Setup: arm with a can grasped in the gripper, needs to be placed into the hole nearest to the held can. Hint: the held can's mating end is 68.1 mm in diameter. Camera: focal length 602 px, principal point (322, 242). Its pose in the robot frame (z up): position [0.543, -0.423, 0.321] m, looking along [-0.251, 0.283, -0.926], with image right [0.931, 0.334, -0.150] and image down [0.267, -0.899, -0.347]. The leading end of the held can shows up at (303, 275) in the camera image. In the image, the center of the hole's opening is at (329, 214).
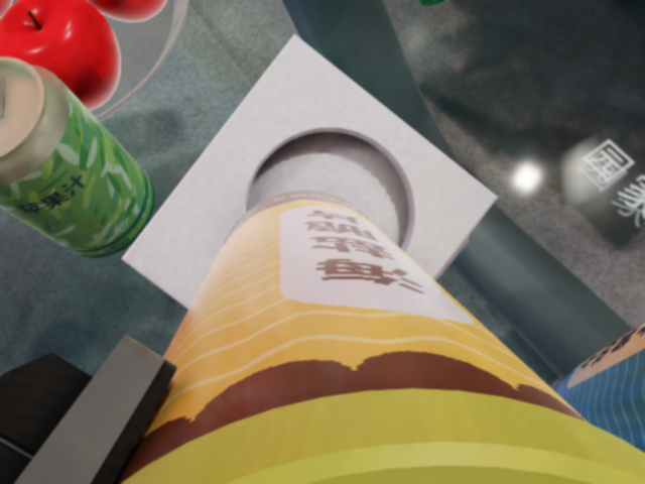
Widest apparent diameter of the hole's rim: 173 px
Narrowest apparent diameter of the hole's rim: 170 px
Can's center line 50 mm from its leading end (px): (309, 311)
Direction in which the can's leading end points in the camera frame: [-0.07, -0.17, 0.98]
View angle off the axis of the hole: 3 degrees
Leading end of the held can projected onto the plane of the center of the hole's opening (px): (303, 273)
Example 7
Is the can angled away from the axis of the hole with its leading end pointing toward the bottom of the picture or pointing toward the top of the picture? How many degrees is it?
Up, 7 degrees
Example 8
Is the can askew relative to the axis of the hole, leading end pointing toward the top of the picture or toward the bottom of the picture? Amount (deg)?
Up, 7 degrees
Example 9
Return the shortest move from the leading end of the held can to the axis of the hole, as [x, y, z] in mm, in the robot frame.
[3.6, 25.2, 7.6]
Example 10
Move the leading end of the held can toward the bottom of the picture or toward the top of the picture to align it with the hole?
Up
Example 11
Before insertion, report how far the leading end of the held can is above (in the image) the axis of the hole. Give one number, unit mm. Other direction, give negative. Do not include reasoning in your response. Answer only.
-24.3
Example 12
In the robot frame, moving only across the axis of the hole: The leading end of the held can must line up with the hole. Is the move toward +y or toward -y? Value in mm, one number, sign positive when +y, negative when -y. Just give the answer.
+25.2
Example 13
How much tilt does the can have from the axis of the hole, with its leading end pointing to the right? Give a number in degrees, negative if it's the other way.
-1
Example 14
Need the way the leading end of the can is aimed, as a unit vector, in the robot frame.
[-0.35, 0.41, -0.84]
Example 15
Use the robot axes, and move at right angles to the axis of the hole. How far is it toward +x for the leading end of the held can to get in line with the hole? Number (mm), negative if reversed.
+3.6
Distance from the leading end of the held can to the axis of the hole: 26.5 mm
